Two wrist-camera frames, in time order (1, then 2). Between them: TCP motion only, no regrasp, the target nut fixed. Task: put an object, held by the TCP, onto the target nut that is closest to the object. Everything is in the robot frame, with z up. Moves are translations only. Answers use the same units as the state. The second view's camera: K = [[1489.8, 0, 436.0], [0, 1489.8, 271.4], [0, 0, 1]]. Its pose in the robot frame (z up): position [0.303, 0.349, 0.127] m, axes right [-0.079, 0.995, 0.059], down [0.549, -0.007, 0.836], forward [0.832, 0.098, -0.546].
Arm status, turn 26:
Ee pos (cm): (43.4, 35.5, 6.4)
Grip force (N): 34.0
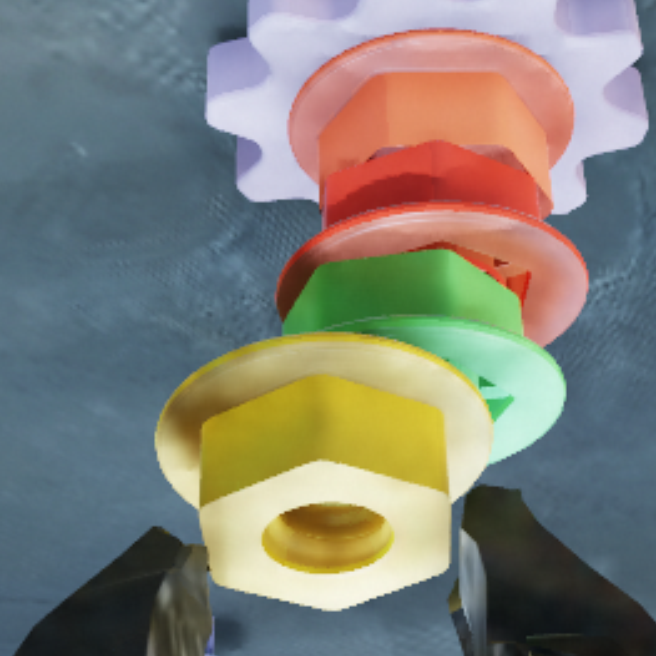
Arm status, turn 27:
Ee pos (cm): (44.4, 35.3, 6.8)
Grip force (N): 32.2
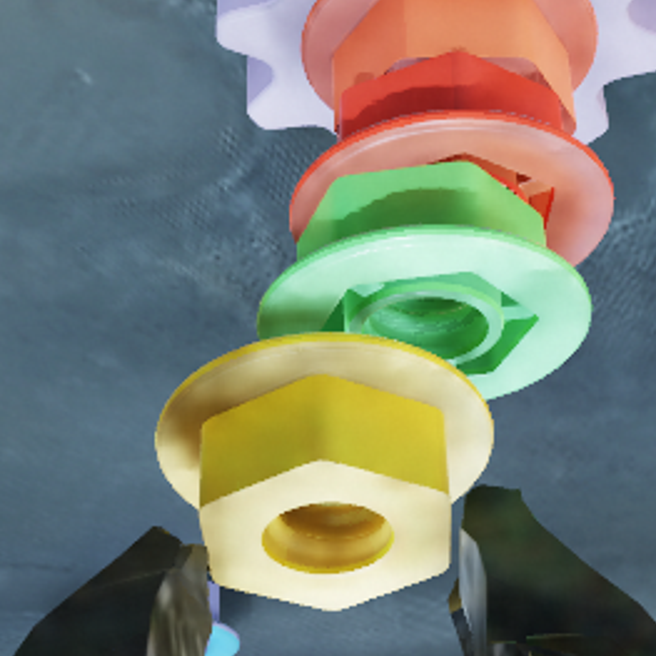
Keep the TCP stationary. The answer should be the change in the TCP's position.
(0.0, 0.0, 0.0)

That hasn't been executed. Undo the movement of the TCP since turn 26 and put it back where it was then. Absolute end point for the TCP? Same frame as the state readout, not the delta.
(43.4, 35.5, 6.4)
